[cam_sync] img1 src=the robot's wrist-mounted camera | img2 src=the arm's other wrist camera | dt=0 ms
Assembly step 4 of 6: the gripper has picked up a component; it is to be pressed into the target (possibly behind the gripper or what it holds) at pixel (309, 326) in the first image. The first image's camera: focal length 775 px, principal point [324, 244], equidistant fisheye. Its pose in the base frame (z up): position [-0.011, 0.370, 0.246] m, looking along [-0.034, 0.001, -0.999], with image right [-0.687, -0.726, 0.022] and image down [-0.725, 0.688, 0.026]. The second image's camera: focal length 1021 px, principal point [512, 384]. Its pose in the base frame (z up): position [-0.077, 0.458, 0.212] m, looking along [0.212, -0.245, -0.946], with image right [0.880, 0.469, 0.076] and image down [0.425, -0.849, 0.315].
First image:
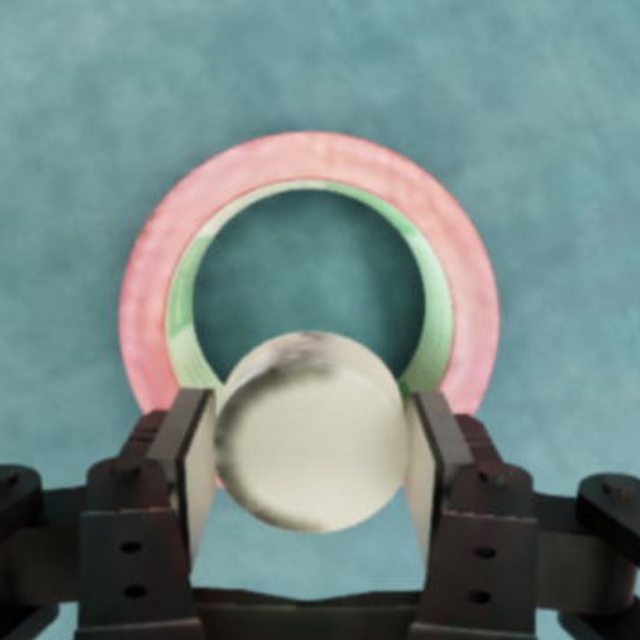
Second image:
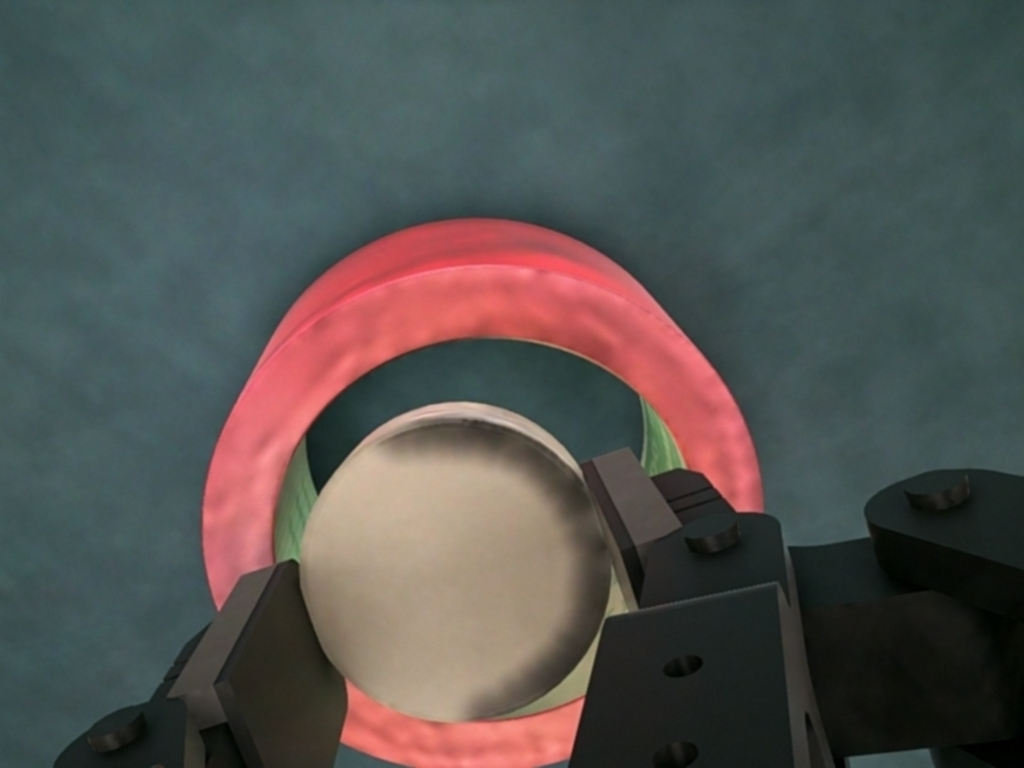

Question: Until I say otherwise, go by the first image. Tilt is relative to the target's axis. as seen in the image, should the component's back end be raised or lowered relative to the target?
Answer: it should be raised.
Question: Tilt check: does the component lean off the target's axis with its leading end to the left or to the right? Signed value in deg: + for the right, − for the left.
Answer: 0.7
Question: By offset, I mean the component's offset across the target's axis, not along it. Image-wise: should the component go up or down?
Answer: Up
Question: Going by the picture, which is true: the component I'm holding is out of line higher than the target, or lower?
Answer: lower
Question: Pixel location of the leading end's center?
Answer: [311, 414]
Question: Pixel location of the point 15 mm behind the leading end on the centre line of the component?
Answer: [310, 447]
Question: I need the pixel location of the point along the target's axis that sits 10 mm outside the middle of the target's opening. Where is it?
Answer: [309, 332]
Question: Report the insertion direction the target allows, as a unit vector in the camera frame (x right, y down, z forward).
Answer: [-0.02, -0.03, 1.00]
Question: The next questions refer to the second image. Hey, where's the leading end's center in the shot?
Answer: [460, 538]
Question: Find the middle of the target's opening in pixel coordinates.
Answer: [488, 542]
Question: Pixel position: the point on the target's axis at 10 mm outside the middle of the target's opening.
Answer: [491, 569]
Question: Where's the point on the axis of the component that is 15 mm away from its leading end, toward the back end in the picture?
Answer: [456, 567]
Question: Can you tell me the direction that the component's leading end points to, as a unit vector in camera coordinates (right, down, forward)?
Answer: [-0.01, -0.10, 0.99]
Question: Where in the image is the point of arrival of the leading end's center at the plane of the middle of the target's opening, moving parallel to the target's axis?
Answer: [456, 464]
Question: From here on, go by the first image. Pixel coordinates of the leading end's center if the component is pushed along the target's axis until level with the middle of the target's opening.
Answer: [310, 388]
